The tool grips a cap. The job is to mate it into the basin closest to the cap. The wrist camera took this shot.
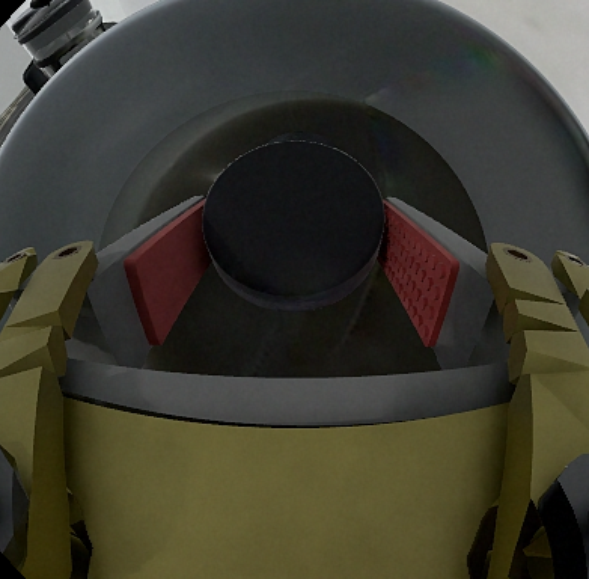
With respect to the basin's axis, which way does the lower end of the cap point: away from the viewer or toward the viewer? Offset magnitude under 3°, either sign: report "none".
Toward
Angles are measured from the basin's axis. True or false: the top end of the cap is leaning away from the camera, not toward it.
True
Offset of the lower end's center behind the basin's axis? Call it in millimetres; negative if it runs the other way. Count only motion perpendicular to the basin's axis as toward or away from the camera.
-4
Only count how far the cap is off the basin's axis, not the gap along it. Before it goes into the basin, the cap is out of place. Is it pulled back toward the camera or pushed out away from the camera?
Pulled back
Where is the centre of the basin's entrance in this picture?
(289, 230)
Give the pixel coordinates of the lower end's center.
(293, 226)
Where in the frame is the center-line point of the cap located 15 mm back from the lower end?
(292, 202)
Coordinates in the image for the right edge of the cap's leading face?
(378, 224)
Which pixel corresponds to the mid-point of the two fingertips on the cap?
(294, 221)
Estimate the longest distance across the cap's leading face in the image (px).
170 px
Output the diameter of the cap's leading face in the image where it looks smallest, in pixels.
149 px
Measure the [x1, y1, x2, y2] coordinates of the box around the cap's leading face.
[209, 162, 379, 312]
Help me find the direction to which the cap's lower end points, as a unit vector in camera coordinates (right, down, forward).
[-0.04, 0.29, 0.96]
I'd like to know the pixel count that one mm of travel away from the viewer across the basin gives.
2.3
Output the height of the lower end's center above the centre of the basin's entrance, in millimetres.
14 mm
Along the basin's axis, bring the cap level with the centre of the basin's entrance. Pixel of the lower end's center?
(294, 239)
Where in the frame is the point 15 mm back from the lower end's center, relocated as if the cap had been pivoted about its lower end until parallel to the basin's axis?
(293, 208)
